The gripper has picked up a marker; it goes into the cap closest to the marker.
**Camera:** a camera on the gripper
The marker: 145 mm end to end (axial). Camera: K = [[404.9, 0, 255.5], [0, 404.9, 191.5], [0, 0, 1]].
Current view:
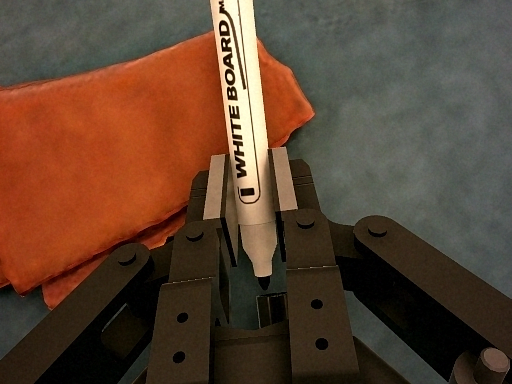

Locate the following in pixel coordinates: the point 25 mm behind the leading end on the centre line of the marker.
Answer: (257, 224)

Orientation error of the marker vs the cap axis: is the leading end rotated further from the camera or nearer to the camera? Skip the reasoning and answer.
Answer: further

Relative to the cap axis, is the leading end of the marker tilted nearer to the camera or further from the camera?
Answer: further

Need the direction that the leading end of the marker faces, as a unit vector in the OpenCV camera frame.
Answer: [0.12, 0.99, 0.09]

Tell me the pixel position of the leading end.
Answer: (265, 289)

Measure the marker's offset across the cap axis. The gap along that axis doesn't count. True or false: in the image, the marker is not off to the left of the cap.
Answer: False

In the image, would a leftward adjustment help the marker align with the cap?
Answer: No

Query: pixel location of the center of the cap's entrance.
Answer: (274, 294)

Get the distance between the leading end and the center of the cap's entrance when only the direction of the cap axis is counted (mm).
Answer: 2.5

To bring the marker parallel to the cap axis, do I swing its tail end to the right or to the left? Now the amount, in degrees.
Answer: 0.4 degrees left

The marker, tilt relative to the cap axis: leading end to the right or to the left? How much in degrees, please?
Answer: 0.4 degrees left

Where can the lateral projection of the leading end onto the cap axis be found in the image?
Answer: (273, 287)

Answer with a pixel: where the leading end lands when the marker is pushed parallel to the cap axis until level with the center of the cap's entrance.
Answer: (266, 296)

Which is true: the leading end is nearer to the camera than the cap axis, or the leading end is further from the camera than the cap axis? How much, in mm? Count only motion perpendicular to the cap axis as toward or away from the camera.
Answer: Can't tell exactly from this view: probably between 12.0 mm nearer and 11.0 mm further. I'd look again from closer, or from another side.
